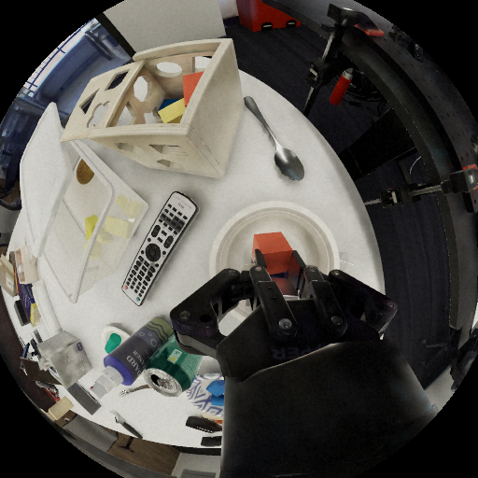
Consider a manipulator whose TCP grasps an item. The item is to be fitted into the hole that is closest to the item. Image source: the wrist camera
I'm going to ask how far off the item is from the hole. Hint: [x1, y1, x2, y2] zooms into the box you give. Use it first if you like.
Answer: [200, 210, 300, 310]
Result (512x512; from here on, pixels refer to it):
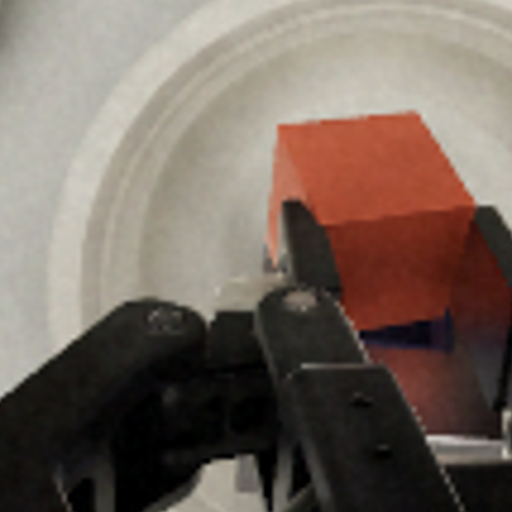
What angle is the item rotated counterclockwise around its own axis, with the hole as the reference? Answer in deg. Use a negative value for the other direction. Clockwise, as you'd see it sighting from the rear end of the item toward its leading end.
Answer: 20
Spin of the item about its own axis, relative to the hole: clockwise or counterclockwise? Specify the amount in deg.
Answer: Counterclockwise, 20°
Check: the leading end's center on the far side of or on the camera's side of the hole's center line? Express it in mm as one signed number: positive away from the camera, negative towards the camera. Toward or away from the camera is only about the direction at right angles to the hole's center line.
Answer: -3
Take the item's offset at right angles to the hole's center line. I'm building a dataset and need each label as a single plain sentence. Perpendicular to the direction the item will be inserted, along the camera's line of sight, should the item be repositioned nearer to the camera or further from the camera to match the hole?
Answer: It should be repositioned further from the camera.
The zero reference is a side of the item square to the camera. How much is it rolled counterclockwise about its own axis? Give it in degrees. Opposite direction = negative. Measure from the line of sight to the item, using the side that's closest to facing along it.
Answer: 26
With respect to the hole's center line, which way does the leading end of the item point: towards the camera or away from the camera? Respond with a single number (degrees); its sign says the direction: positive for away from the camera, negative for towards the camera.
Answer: 2
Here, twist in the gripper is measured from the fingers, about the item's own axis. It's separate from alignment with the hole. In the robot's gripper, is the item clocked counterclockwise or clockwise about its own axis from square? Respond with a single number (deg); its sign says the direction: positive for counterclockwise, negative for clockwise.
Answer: 13
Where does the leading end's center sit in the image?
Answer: (352, 276)
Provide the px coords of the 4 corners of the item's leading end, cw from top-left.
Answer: (264, 238), (394, 221), (445, 317), (303, 340)
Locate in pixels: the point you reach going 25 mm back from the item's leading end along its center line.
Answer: (369, 179)
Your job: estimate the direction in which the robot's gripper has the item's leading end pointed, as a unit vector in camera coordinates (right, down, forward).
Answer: [-0.02, 0.81, 0.59]
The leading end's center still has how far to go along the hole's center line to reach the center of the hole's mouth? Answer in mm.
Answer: 5 mm
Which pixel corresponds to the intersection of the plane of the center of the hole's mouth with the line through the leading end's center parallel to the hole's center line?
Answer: (349, 293)
